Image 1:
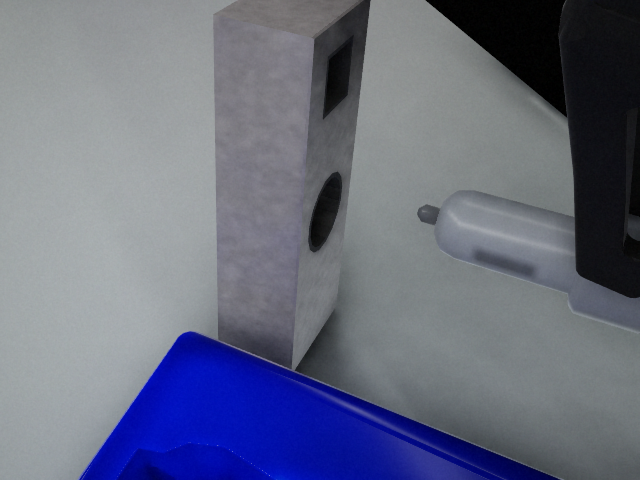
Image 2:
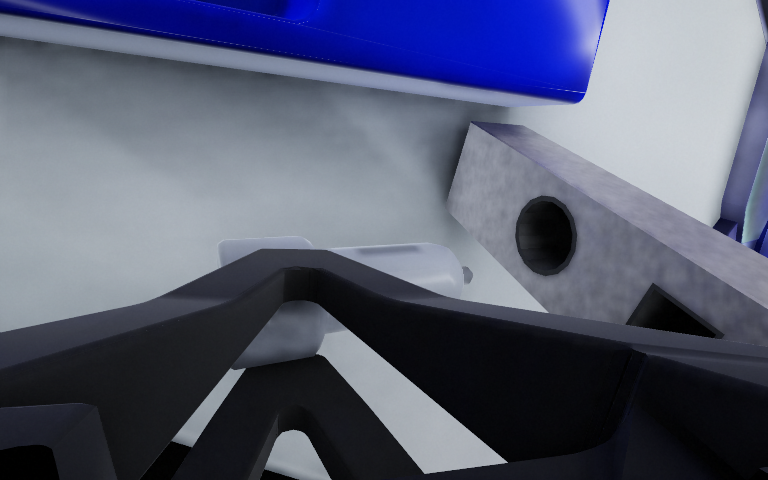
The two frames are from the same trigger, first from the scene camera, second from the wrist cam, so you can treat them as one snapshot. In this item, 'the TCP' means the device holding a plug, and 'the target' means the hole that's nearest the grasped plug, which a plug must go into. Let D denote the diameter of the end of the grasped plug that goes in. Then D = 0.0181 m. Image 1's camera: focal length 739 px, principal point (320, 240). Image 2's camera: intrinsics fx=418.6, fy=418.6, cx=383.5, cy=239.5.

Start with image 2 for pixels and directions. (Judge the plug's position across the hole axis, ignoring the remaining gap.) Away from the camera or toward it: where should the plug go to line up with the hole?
Toward it
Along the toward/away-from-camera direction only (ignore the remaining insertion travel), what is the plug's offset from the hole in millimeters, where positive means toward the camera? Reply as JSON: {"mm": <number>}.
{"mm": -4.3}
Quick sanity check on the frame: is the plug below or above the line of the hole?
Below
